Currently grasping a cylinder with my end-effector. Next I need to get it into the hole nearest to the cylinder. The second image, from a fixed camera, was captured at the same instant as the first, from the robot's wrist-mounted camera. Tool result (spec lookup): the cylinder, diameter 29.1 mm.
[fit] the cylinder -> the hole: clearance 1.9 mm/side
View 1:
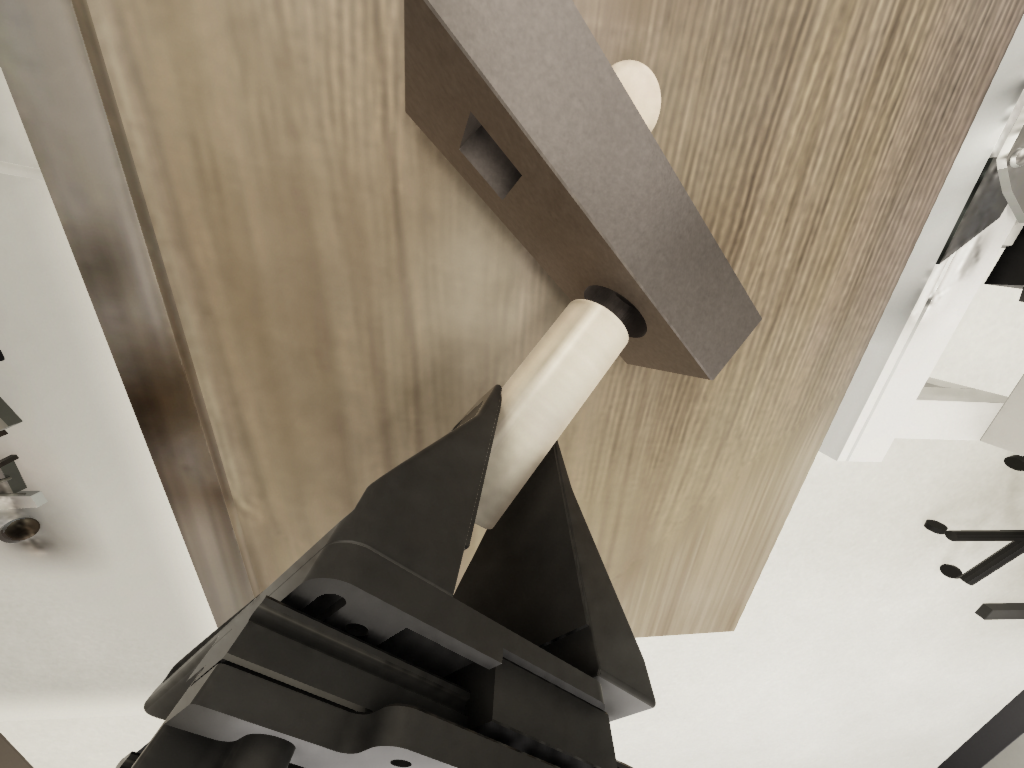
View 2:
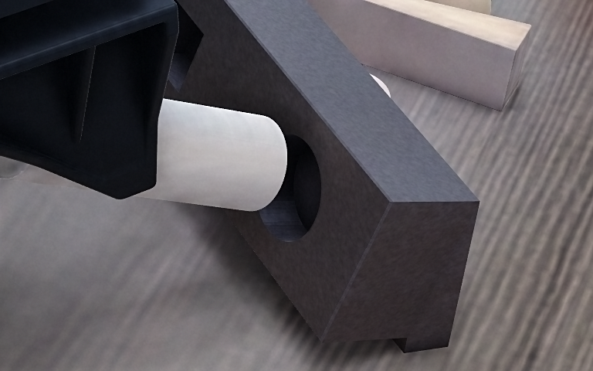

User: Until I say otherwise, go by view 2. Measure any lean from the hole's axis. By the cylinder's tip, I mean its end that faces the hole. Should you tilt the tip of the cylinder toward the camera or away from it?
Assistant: toward
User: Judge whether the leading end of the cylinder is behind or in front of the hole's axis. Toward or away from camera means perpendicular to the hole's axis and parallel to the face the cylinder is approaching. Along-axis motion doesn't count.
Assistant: behind
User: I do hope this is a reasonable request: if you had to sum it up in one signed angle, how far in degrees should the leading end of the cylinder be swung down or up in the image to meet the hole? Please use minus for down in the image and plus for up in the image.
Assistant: +6°
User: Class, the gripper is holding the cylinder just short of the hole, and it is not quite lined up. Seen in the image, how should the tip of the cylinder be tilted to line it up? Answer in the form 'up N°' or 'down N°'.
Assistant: up 6°
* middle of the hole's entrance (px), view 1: (613, 312)
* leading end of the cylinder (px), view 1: (597, 324)
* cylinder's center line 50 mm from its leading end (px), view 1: (525, 418)
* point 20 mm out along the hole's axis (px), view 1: (585, 346)
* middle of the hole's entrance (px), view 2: (287, 187)
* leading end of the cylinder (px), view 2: (255, 163)
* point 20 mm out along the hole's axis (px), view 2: (234, 188)
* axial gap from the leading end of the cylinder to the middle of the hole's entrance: 11.7 mm
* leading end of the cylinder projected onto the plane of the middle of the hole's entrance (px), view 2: (286, 163)
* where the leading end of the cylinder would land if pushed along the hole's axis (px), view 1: (614, 303)
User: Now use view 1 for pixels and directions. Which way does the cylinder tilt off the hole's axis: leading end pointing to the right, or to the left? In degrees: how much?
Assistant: left, 3 degrees
